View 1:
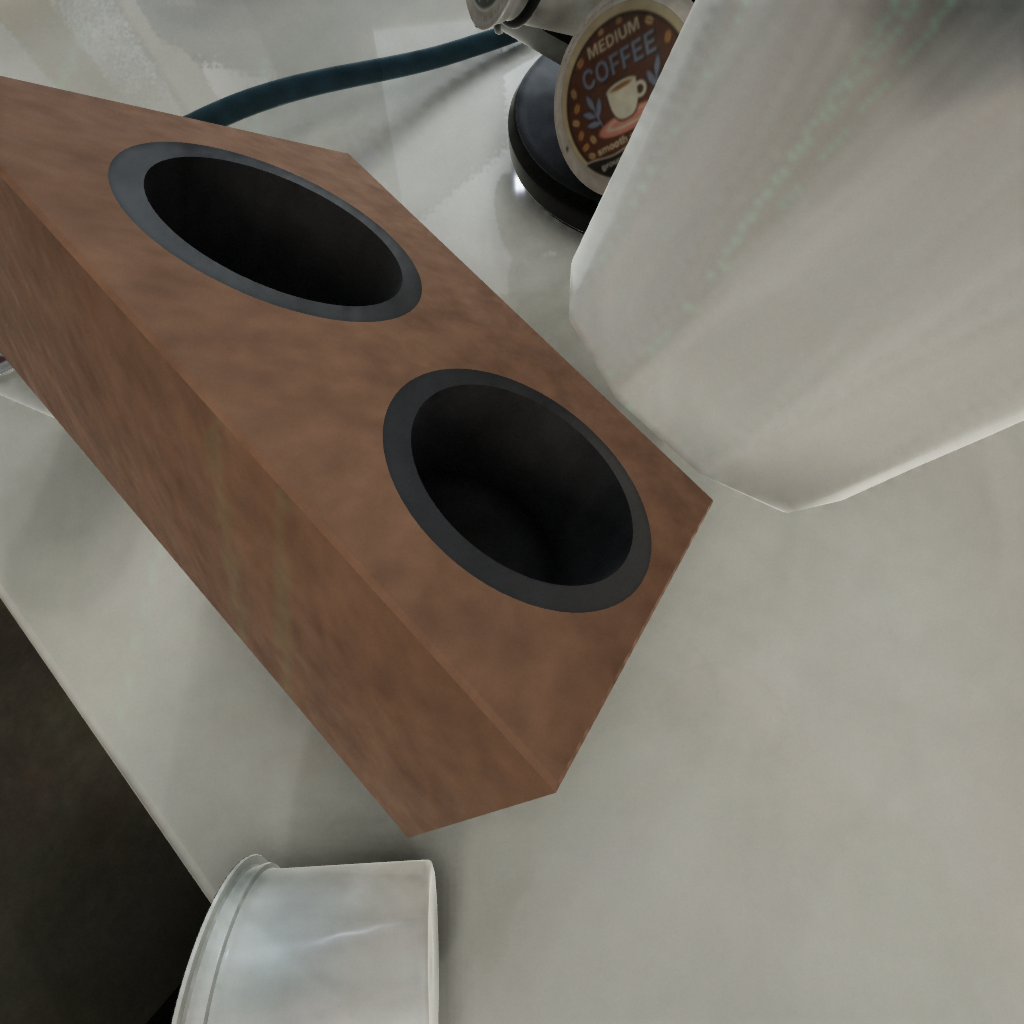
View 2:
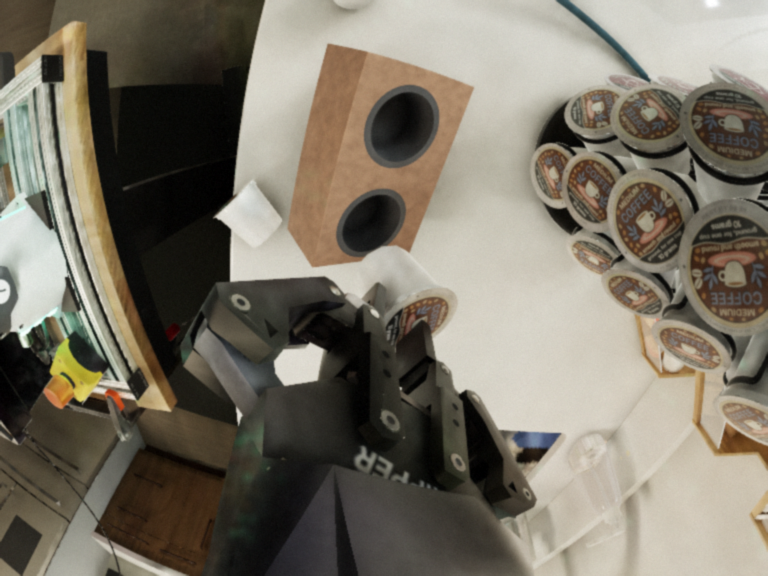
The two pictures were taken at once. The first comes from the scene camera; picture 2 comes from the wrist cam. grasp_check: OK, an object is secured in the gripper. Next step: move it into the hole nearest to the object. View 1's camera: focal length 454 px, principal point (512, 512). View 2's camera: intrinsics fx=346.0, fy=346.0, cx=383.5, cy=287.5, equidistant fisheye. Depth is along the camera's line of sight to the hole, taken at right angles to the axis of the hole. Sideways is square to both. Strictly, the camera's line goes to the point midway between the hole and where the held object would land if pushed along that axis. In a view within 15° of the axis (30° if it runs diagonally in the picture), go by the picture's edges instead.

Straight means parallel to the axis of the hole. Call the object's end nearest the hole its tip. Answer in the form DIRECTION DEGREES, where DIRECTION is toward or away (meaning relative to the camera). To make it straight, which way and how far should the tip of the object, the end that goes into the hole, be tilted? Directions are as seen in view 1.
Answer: toward 7

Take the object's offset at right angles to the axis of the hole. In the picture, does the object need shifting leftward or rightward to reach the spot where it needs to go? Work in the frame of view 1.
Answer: It needs shifting leftward.

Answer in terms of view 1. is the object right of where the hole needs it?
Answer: yes

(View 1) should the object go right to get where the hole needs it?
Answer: no

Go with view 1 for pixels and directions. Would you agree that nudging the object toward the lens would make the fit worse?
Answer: Yes

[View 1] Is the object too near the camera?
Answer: Yes

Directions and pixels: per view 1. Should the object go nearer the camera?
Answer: No
